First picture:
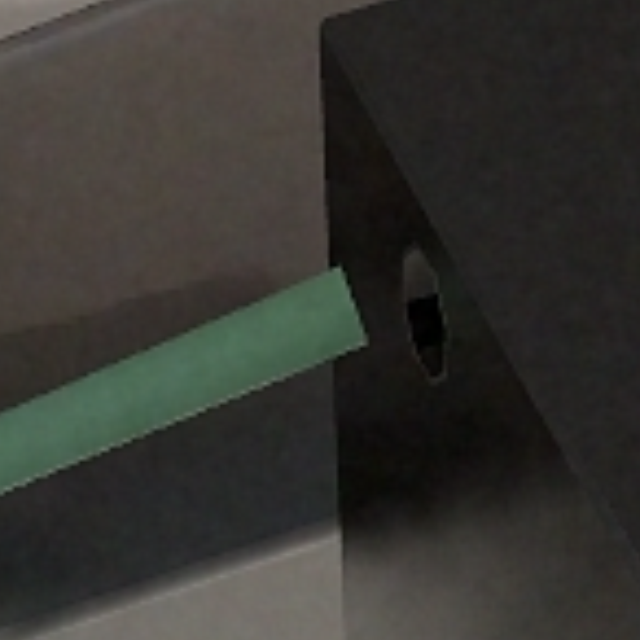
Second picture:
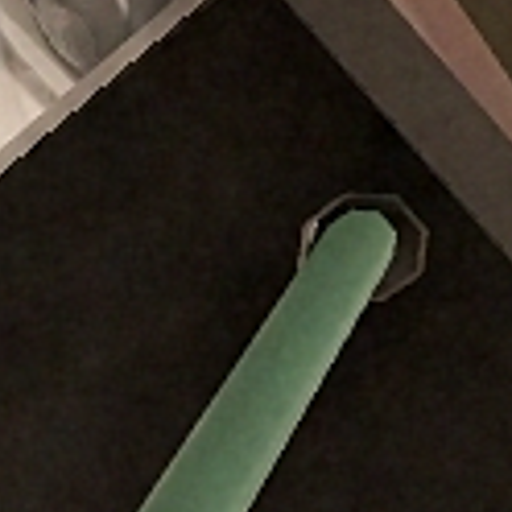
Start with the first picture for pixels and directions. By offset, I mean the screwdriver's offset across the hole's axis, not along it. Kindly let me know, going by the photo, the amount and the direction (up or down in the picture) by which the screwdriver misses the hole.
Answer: Up, 1.7 mm

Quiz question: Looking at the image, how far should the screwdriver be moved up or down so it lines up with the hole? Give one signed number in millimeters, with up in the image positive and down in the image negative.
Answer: -1.7 mm

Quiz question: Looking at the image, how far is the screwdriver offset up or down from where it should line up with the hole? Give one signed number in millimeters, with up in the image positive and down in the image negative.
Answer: +1.7 mm

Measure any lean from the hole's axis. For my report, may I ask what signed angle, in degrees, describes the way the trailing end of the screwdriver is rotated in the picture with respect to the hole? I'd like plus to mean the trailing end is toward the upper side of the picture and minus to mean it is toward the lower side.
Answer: -8.0°

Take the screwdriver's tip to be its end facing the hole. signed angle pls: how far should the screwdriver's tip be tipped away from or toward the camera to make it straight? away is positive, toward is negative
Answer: +9.0°

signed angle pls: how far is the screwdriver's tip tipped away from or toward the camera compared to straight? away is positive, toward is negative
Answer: -9.0°
